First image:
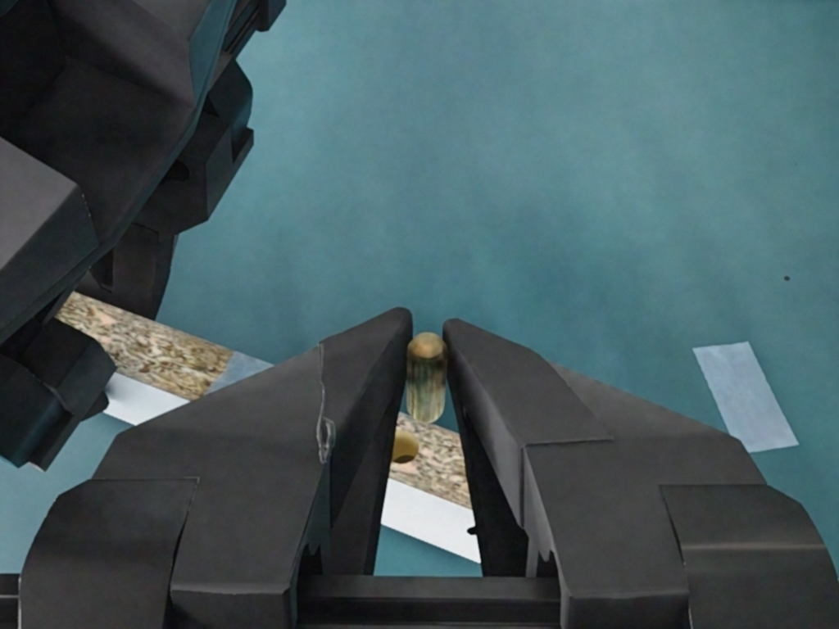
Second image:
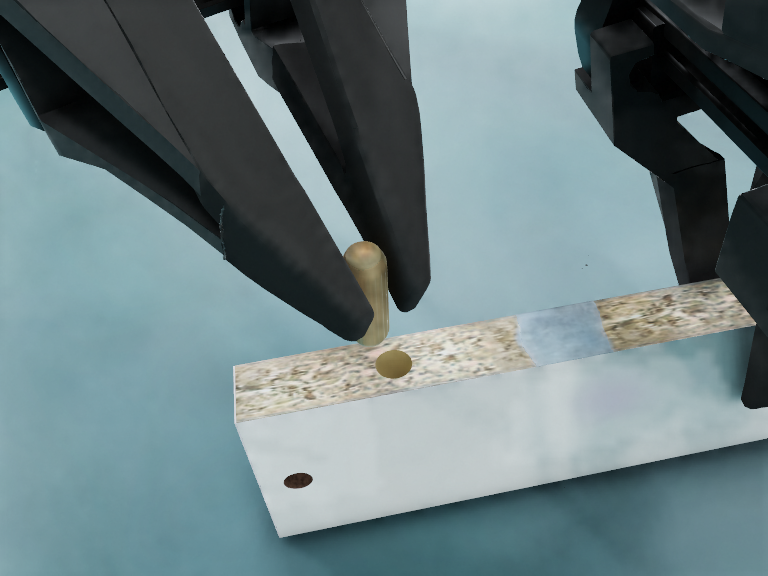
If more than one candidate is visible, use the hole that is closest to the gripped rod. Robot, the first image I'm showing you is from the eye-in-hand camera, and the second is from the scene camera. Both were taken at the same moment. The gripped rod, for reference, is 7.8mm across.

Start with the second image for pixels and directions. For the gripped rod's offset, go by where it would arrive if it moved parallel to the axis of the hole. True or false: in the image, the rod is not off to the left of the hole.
False
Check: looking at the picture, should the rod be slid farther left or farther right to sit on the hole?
Farther right
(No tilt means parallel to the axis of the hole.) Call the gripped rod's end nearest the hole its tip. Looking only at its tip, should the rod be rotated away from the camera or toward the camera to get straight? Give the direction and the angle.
Toward the camera, 10°
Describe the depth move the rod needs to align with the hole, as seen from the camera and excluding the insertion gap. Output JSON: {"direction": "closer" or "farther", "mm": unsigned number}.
{"direction": "farther", "mm": 5.0}
